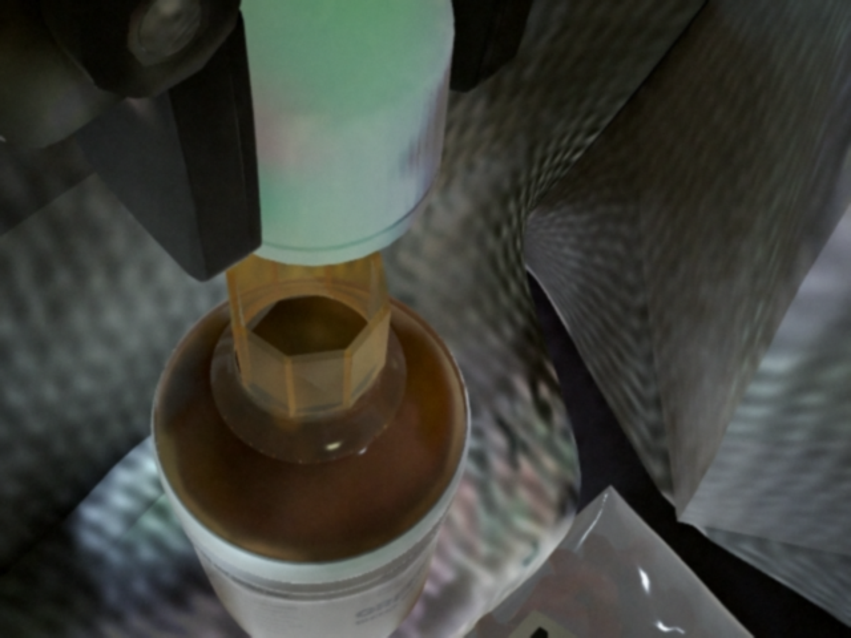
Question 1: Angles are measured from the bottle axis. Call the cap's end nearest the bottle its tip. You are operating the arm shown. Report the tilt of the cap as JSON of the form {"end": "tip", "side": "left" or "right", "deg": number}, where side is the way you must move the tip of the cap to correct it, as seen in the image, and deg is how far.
{"end": "tip", "side": "left", "deg": 3}
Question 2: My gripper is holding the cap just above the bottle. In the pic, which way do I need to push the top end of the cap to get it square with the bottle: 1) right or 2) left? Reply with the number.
1
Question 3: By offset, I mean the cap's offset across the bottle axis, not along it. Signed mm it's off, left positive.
-0.9 mm
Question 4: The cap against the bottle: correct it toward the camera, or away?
away
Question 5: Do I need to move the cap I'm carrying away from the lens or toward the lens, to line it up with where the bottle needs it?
I need to move it away from the lens.
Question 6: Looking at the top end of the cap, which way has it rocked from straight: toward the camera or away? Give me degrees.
Away from the camera, 2°
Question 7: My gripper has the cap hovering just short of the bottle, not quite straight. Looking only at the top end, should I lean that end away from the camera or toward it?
Toward the camera.
